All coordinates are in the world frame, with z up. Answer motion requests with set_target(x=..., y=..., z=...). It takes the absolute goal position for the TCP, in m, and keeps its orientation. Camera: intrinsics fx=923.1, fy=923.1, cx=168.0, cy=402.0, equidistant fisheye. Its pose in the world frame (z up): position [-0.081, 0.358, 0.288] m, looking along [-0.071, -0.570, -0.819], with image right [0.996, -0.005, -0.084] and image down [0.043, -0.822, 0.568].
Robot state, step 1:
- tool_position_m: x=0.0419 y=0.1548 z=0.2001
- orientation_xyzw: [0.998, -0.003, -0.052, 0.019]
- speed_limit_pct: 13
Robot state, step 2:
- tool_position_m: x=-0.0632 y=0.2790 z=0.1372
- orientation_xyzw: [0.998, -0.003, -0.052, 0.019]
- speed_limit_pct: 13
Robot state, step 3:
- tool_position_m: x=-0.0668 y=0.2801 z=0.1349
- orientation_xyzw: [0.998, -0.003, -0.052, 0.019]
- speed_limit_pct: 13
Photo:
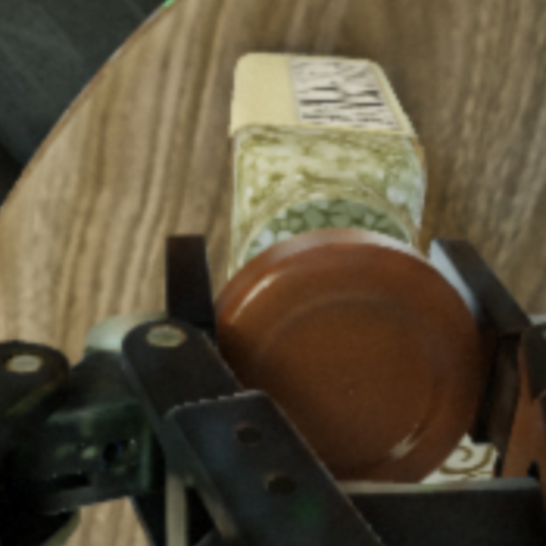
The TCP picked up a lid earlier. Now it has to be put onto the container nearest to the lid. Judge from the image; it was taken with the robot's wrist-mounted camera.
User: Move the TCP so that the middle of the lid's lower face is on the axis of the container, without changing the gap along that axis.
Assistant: set_target(x=-0.0658, y=0.2795, z=0.1349)
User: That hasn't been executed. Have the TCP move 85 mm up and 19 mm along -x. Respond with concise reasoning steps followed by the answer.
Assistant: Now at x=-0.0668 y=0.2801 z=0.1349
Move by x=-0.0190 y=0.0000 z=0.0850
x: -0.0668 - 0.0190 = -0.0858
y: 0.2801 + 0.0000 = 0.2801
z: 0.1349 + 0.0850 = 0.2199
Final answer: set_target(x=-0.0858, y=0.2801, z=0.2199)
